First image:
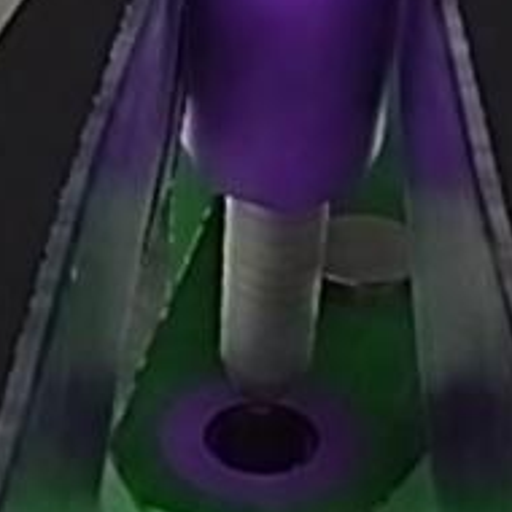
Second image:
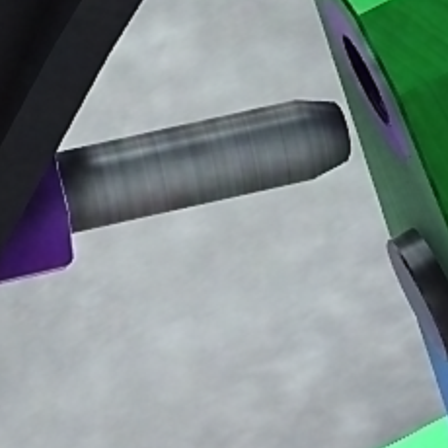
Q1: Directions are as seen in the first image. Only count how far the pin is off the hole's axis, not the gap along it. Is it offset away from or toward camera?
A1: Away
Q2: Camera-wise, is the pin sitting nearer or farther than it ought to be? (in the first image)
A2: farther
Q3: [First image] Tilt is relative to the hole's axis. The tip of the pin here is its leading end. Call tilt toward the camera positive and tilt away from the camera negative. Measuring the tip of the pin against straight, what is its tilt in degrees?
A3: -16°
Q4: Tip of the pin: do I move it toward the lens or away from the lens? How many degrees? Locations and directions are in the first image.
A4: Toward the lens, 16°
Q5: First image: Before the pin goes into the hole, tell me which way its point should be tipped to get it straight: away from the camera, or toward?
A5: Toward
